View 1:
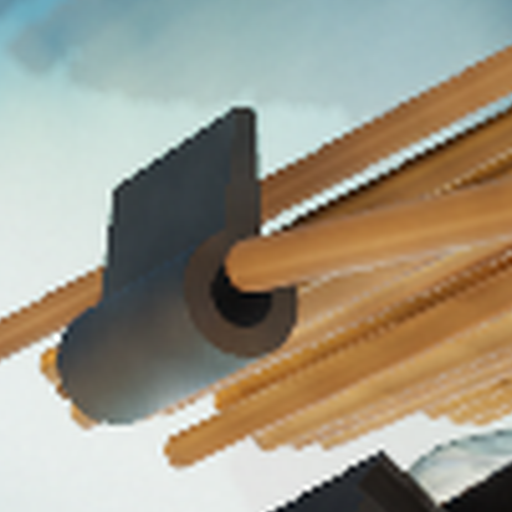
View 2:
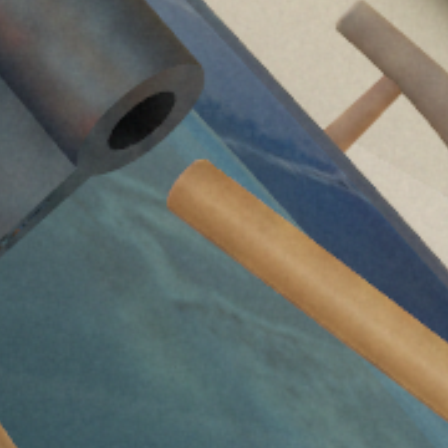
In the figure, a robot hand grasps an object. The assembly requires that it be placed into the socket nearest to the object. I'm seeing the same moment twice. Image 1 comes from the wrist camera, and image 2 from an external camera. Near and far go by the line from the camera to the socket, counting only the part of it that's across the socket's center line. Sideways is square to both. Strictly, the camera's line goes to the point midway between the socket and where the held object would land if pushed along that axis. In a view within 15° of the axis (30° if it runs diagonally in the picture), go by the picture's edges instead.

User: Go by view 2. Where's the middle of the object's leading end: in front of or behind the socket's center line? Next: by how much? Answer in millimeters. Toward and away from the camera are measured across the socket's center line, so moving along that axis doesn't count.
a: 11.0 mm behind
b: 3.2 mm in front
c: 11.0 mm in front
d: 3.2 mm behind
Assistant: d
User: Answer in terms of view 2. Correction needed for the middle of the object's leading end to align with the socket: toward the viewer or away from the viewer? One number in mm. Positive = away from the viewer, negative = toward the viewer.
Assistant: -3.2
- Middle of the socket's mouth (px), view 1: (242, 294)
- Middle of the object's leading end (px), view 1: (250, 265)
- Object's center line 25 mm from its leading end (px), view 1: (330, 247)
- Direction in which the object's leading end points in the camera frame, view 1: [-0.51, 0.17, 0.84]
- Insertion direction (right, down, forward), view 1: [-0.59, 0.34, 0.73]
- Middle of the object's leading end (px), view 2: (184, 182)
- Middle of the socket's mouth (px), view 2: (142, 120)
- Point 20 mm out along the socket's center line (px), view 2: (254, 254)
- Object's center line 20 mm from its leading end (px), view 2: (323, 288)
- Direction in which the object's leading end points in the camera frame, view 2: [-0.79, -0.60, 0.11]
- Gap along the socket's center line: 7.6 mm
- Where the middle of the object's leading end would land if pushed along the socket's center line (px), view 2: (143, 133)
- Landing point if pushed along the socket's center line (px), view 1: (222, 281)
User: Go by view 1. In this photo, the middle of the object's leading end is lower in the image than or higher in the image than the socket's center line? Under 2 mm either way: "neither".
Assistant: Higher
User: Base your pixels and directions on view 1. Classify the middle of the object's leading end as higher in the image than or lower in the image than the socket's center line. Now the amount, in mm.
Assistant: 2.8 mm higher
